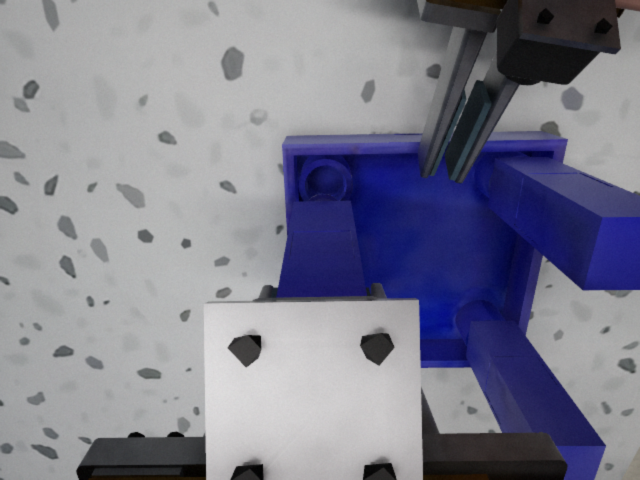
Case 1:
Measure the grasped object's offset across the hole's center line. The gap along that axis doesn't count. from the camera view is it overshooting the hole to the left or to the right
to the left
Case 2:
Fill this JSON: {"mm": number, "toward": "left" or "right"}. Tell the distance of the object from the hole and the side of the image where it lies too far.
{"mm": 1.5, "toward": "left"}
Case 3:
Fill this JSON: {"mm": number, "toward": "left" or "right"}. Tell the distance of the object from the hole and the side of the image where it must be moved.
{"mm": 1.5, "toward": "right"}
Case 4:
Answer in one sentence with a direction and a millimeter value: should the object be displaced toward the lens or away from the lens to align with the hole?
It should be displaced 12.0 mm toward the lens.
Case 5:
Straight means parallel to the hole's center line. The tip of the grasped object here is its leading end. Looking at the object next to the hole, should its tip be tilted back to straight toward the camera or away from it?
Its tip should be tilted back away from the camera.
